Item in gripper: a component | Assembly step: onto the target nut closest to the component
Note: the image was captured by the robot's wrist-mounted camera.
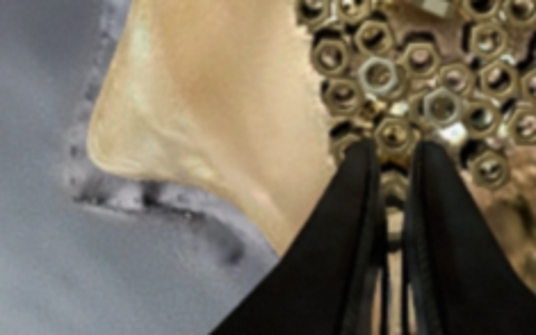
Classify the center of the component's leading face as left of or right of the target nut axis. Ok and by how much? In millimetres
0 mm
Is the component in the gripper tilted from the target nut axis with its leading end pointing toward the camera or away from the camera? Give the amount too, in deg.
Unclear from this view: probably between 19° toward and 11° away. A closer look or another angle would help.
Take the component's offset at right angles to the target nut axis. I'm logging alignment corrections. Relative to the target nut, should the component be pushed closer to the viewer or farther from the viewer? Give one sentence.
It should be pushed closer to the viewer.
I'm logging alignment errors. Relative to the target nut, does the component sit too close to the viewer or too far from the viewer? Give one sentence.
It sits too far from the viewer.
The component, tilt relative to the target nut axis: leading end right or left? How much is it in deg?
Hard to tell from this view: somewhere between 4° left and 25° right. I'd look again from closer, or from another side.
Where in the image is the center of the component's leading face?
(392, 216)
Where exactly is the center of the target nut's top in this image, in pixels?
(395, 137)
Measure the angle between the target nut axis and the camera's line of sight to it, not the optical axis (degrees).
16°
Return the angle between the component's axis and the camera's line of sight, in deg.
19°
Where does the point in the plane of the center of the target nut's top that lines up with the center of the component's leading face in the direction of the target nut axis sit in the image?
(394, 148)
